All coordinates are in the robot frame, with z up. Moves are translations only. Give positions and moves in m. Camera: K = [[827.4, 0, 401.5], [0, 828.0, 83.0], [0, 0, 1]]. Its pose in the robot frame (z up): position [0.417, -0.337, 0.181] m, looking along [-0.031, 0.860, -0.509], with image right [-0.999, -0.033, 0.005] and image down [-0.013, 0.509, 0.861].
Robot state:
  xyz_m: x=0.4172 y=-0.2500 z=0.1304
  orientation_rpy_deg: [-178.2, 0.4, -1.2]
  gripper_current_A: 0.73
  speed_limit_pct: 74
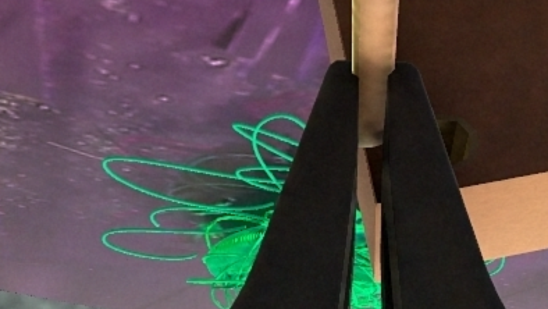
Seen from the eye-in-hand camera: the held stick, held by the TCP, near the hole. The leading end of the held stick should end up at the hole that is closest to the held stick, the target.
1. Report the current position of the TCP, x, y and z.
x=0.4172 y=-0.2500 z=0.1304
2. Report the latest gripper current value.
0.73 A
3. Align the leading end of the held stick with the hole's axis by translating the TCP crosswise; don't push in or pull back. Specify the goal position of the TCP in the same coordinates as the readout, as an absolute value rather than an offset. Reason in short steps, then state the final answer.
Now at x=0.4172 y=-0.2500 z=0.1304
Move by x=-0.0086 y=0.0000 z=-0.0010
x: 0.4172 - 0.0086 = 0.4086
y: -0.2500 + 0.0000 = -0.2500
z: 0.1304 - 0.0010 = 0.1294
Answer: x=0.4086 y=-0.2500 z=0.1294
